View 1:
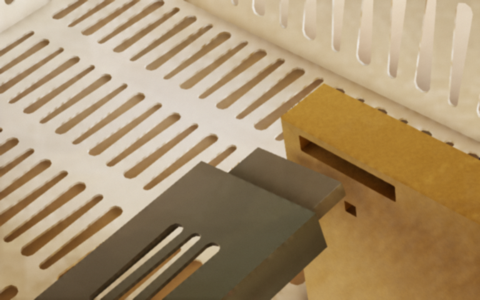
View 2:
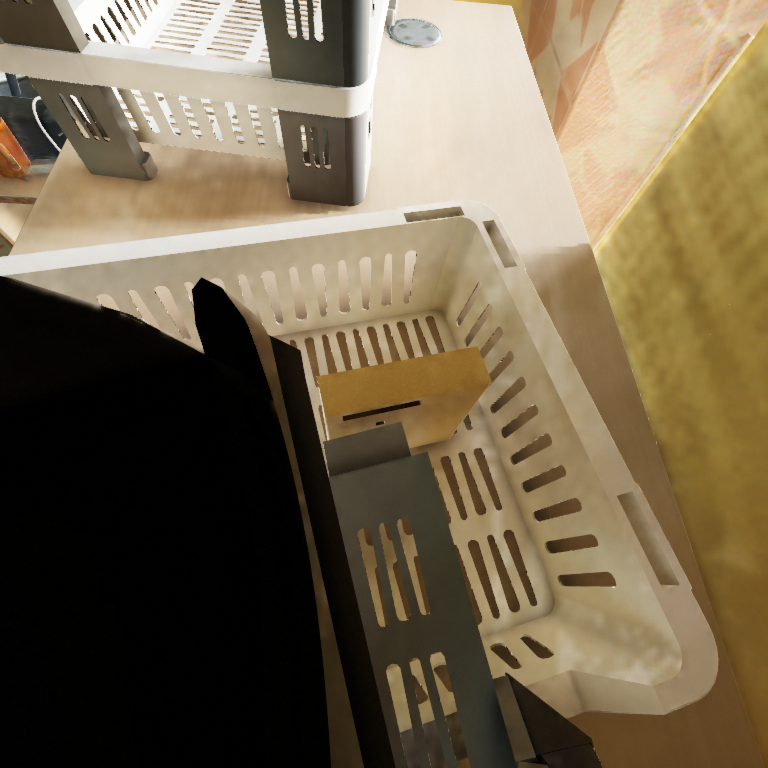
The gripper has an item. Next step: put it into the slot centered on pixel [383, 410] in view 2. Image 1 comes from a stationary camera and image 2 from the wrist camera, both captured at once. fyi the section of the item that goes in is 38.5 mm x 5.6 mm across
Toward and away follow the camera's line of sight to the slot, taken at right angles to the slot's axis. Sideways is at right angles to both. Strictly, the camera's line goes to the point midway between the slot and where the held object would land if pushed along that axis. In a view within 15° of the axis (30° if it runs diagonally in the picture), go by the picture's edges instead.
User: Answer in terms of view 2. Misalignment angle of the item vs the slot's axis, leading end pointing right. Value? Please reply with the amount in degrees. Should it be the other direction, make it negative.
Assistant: 1

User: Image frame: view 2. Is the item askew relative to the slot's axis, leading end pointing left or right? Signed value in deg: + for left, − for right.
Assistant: -1

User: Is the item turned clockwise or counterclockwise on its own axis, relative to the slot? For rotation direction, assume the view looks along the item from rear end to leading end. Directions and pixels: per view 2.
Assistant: Counterclockwise

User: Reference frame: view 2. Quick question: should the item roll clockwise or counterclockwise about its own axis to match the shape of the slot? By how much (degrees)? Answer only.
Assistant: Clockwise, 9°

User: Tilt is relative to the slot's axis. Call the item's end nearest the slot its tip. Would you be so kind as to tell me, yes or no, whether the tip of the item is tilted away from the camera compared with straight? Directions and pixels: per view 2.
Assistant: No

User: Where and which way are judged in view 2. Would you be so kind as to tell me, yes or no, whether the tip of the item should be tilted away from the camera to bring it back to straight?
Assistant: Yes

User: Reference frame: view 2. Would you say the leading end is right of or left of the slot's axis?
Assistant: Left

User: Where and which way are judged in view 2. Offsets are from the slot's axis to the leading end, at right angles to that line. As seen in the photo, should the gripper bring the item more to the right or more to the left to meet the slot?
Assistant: It should bring it more to the right.
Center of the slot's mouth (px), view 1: (346, 167)
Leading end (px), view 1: (300, 170)
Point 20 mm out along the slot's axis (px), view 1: (302, 203)
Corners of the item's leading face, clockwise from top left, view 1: (257, 146), (342, 182), (346, 196), (262, 159)
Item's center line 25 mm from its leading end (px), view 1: (245, 218)
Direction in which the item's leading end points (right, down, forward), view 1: [0.70, -0.58, 0.42]
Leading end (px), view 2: (363, 432)
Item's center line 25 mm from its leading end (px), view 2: (375, 485)
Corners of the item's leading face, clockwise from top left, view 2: (322, 441), (402, 421), (402, 424), (324, 444)
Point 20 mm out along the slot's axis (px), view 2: (393, 449)
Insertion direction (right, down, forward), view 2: [-0.25, -0.88, 0.40]
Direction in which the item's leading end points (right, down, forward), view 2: [-0.24, -0.91, 0.35]
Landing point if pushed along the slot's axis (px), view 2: (359, 416)
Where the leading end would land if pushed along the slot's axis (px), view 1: (318, 155)

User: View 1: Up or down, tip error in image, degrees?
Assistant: Up 2°

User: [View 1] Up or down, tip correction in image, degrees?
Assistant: Down 2°
